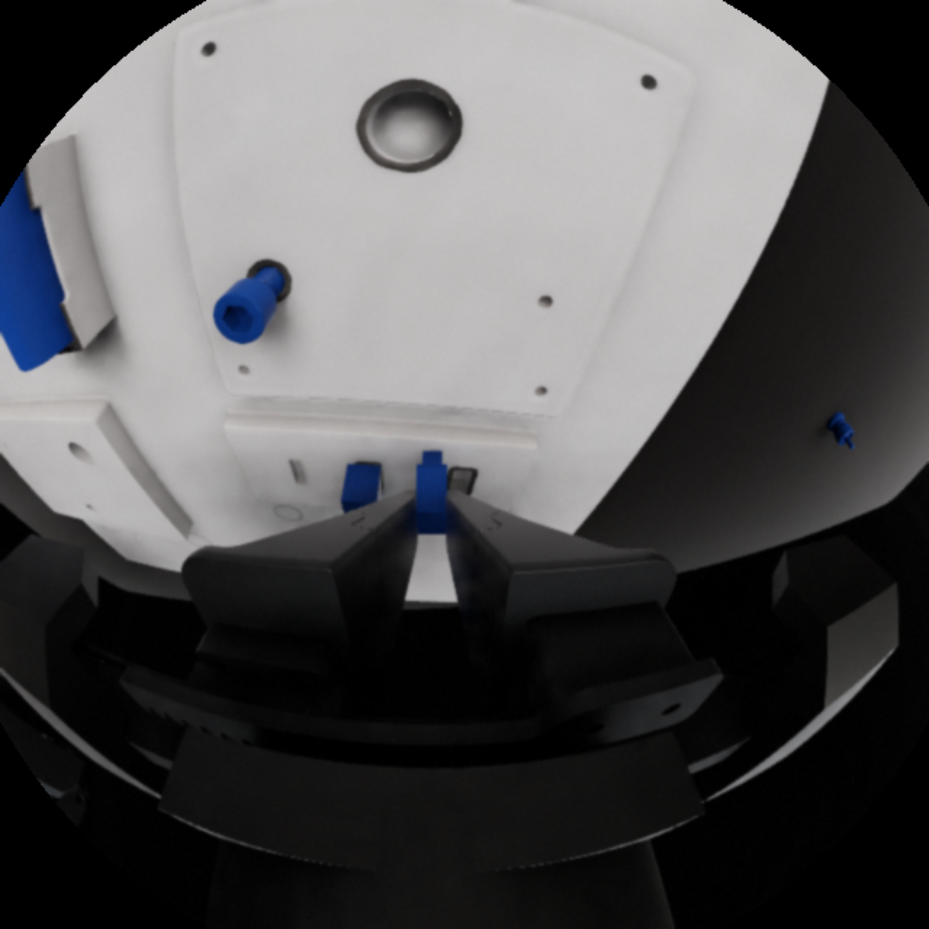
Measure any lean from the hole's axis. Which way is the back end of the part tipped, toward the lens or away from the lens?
Toward the lens
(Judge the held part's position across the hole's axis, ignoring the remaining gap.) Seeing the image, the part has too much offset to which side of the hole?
The left
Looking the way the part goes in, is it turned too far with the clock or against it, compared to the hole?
Against it
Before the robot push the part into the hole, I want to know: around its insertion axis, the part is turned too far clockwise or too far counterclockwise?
Too far counterclockwise
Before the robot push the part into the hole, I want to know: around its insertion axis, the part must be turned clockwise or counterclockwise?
Clockwise
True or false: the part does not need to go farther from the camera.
False
